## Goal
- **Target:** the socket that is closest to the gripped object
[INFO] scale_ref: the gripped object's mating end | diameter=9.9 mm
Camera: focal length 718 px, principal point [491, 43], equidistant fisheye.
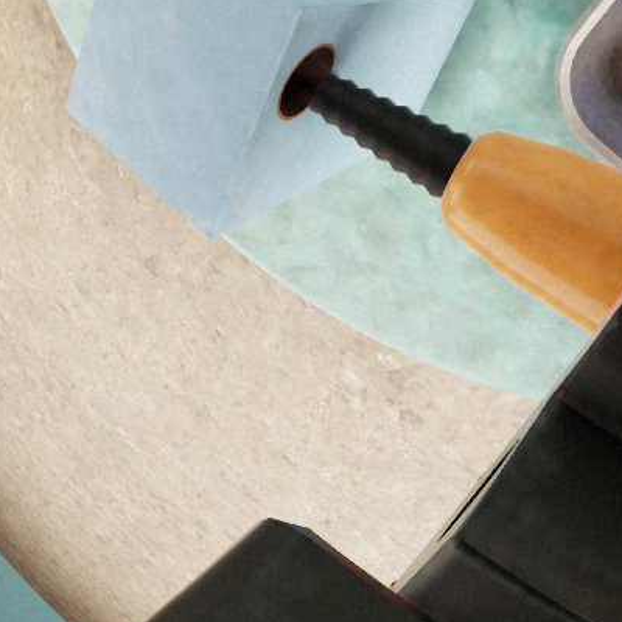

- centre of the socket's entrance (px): [307, 82]
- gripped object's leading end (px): [320, 91]
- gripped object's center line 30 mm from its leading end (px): [503, 195]
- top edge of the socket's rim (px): [329, 48]
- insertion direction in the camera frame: [-0.84, -0.50, 0.22]
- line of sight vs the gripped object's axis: 68.2°
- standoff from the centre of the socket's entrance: 1.1 mm
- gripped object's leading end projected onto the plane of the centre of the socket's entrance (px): [315, 87]

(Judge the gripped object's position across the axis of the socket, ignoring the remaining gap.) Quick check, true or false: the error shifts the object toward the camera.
False

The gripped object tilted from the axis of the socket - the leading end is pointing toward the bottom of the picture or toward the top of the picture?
down
